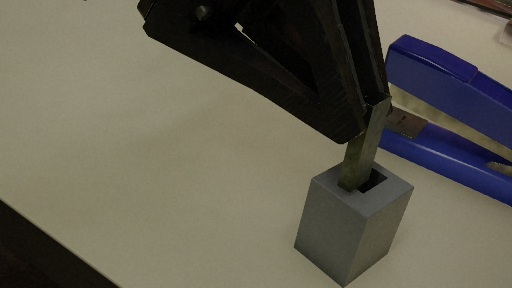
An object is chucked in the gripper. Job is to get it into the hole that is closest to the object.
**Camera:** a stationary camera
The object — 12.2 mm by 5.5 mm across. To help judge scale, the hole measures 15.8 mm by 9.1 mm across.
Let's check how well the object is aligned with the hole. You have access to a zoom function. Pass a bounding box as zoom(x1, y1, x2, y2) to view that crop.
zoom(260, 80, 420, 240)
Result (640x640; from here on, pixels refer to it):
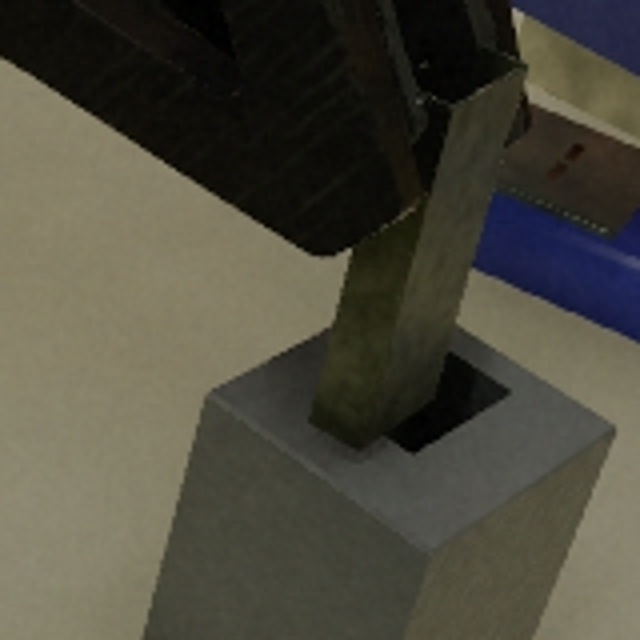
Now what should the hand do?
Swing the object's back end 2° right, pivoting on its bottom. Twist it 4° clockwise, as seen from its back end. Move the object 4.0 mm right and 6.3 mm away from the camera. Then guide it straight in.
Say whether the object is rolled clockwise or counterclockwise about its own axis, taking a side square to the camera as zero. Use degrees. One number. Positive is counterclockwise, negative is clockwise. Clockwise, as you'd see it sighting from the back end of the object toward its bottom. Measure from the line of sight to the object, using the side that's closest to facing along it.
-24
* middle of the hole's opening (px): (424, 396)
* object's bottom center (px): (372, 410)
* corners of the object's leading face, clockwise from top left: (308, 422), (383, 370), (434, 398), (360, 453)
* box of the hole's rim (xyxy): [332, 341, 514, 455]
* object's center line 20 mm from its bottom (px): (423, 220)
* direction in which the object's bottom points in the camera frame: [-0.12, 0.84, 0.54]
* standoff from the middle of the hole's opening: 1.2 mm
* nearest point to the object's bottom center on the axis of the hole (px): (427, 386)
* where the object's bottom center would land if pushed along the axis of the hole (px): (369, 420)
